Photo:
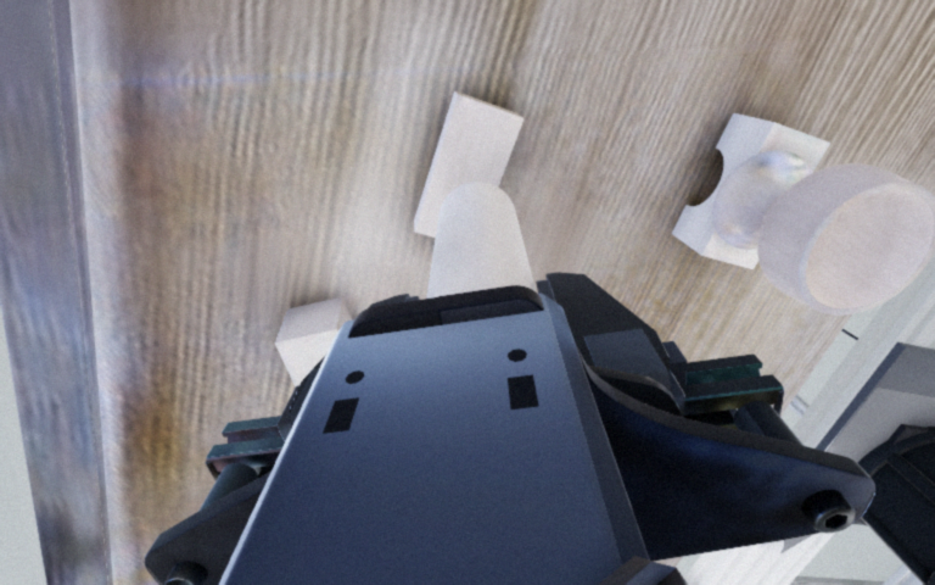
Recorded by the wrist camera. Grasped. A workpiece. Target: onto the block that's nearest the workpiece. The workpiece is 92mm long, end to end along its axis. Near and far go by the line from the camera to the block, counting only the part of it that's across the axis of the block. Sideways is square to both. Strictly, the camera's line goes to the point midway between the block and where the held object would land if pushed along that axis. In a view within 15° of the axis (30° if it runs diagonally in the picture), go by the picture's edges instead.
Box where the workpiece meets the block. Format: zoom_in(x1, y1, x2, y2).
zoom_in(260, 0, 620, 360)
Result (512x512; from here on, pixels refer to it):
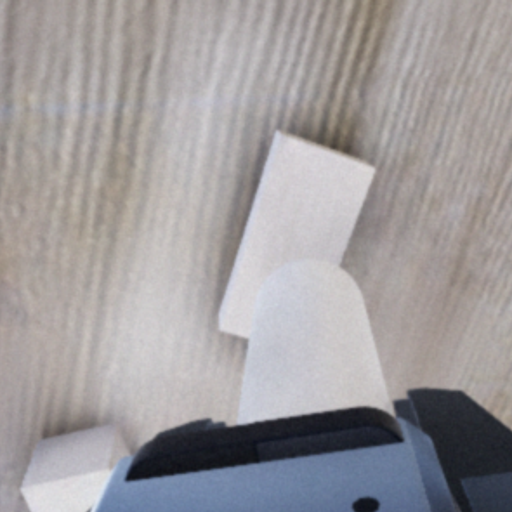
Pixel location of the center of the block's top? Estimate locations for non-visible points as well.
(294, 253)
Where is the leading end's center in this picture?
(309, 312)
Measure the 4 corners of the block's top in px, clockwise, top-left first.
(280, 133), (377, 168), (306, 356), (218, 331)
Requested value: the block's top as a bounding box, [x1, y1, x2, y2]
[218, 133, 377, 356]
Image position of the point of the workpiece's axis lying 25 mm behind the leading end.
(311, 349)
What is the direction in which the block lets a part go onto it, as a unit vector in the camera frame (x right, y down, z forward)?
[-0.11, -0.47, 0.88]
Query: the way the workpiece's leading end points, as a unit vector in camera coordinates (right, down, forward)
[0.00, -0.48, 0.88]
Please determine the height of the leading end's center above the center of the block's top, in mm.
28.9 mm
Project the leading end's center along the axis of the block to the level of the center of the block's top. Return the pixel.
(296, 281)
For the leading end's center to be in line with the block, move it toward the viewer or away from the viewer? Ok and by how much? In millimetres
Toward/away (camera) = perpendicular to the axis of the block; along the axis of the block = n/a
toward, 8.3 mm
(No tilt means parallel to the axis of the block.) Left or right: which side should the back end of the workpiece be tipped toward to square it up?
Right
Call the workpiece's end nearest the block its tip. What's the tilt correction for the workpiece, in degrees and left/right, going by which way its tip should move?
6° left
